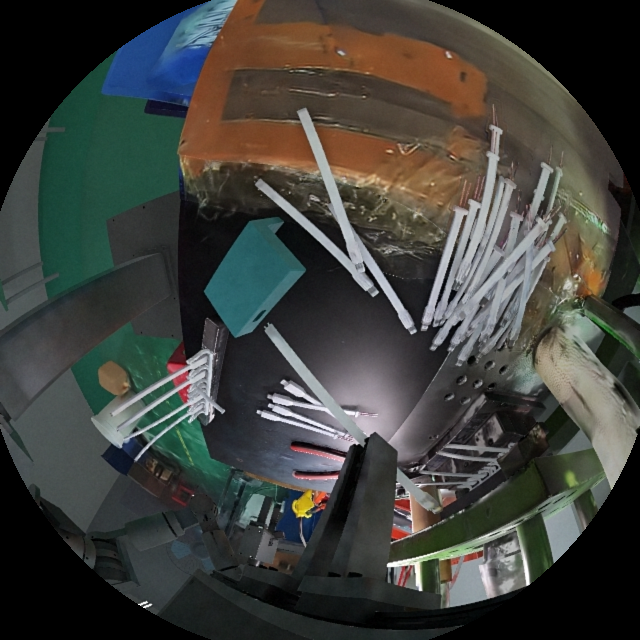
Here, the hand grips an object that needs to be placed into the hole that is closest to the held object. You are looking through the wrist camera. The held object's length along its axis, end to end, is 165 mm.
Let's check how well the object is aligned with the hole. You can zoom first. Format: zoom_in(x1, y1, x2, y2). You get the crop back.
zoom_in(220, 290, 320, 390)
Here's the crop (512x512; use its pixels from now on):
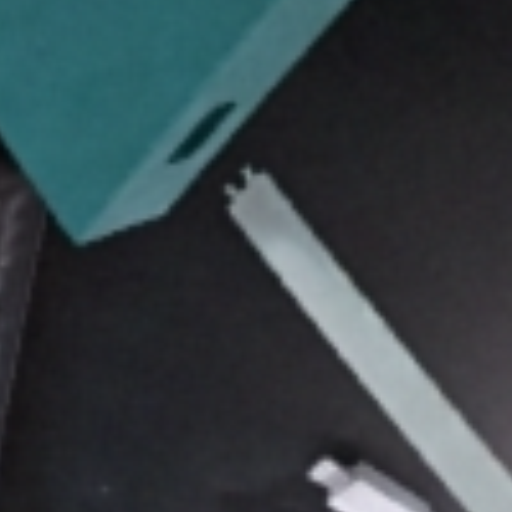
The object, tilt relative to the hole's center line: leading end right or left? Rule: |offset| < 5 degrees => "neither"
neither
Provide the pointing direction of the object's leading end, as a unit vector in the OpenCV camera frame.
[-0.66, -0.73, 0.20]
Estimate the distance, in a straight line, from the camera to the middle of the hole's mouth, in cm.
13.6 cm
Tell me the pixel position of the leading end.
[235, 177]
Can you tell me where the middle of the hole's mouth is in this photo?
[201, 132]
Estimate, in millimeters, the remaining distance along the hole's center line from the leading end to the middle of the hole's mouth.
6.0 mm
